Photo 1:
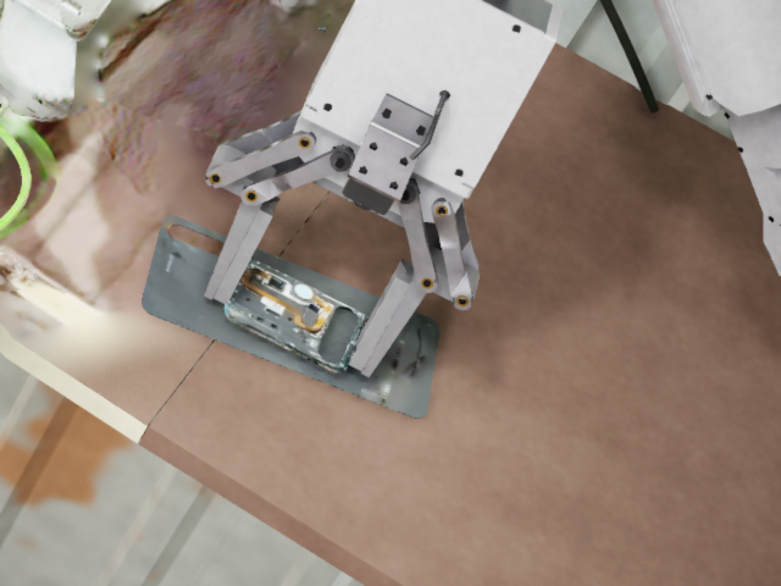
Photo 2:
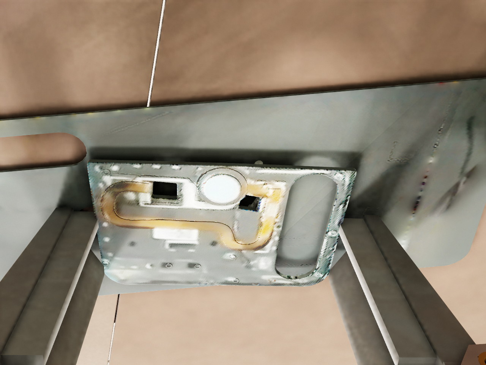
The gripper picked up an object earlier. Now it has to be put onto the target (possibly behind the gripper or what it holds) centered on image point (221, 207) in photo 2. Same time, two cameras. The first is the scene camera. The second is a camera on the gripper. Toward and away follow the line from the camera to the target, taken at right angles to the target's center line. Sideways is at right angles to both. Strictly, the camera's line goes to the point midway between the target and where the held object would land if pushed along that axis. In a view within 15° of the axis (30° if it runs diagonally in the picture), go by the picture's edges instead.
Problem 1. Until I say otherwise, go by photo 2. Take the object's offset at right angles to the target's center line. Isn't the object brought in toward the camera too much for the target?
No
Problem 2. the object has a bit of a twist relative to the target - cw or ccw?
cw
